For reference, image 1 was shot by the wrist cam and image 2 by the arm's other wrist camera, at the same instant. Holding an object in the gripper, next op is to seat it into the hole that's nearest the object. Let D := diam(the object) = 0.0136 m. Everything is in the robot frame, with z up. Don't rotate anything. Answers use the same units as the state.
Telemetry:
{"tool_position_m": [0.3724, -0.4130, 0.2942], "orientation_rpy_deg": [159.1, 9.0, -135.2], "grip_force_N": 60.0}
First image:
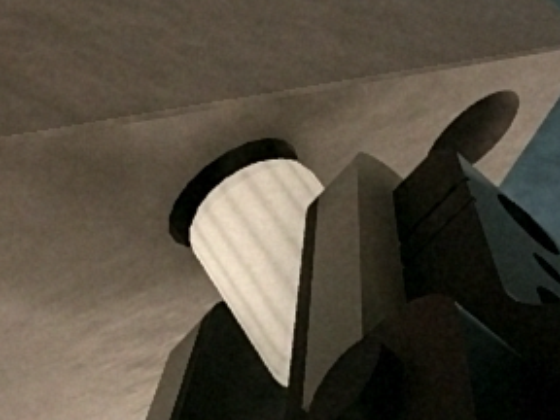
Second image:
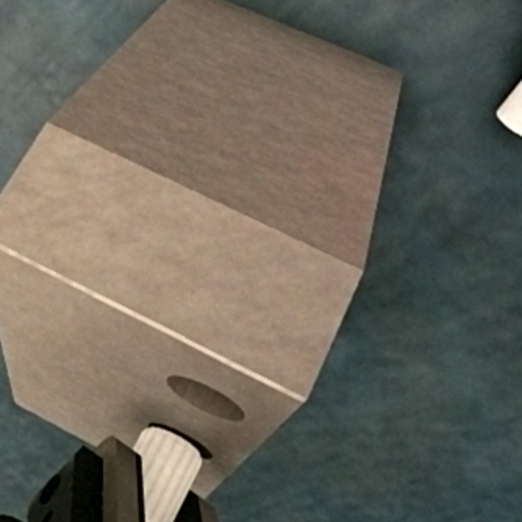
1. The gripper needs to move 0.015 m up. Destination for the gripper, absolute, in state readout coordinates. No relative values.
[0.3724, -0.4130, 0.3092]
